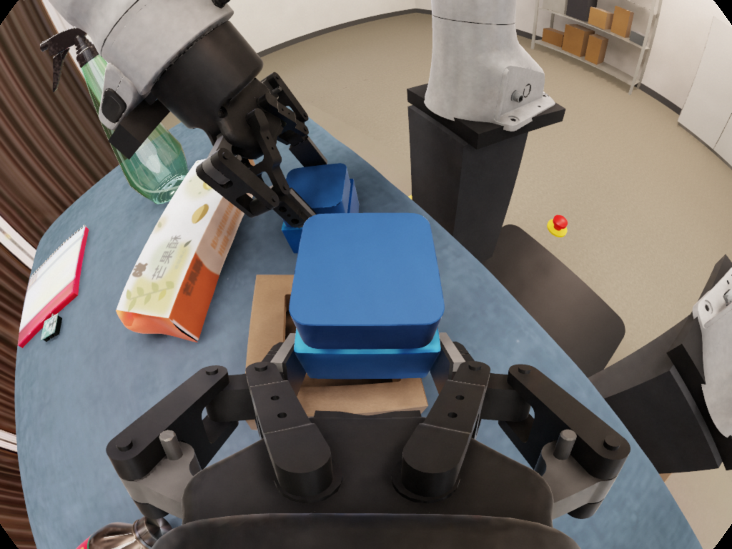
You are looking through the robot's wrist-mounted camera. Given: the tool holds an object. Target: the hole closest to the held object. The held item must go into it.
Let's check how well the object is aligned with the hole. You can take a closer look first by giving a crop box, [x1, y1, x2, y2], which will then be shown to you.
[220, 190, 480, 450]
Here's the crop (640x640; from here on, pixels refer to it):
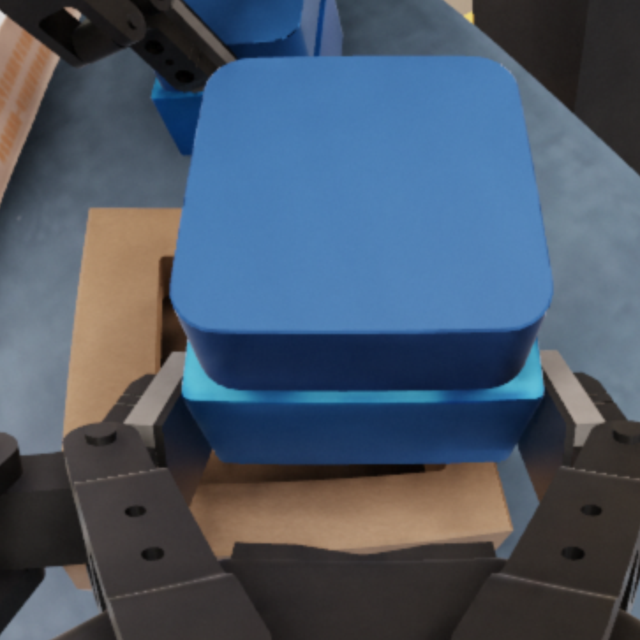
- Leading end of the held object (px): x=363, y=334
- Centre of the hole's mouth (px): x=291, y=357
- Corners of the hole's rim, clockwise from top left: x=159, y=255, x=398, y=254, x=448, y=470, x=153, y=485
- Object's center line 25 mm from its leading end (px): x=362, y=279
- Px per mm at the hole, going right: 4.1
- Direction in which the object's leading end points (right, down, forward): [0.01, 0.59, 0.81]
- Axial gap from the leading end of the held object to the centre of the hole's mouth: 12.1 mm
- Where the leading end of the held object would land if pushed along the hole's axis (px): x=356, y=362
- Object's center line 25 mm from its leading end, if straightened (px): x=381, y=264

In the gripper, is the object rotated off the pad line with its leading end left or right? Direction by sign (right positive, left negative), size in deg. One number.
0

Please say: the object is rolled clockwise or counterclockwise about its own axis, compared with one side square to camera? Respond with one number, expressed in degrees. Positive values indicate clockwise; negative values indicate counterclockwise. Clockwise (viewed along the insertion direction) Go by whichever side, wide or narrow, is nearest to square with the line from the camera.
1

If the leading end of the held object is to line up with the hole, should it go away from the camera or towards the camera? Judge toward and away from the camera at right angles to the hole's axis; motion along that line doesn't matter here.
Towards

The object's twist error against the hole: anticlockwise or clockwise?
The twist error is clockwise.

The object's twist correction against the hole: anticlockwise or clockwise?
The twist correction is anticlockwise.

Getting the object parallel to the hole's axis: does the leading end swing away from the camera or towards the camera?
Towards

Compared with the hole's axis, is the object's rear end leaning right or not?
No

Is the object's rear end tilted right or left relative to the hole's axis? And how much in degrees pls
8 degrees left
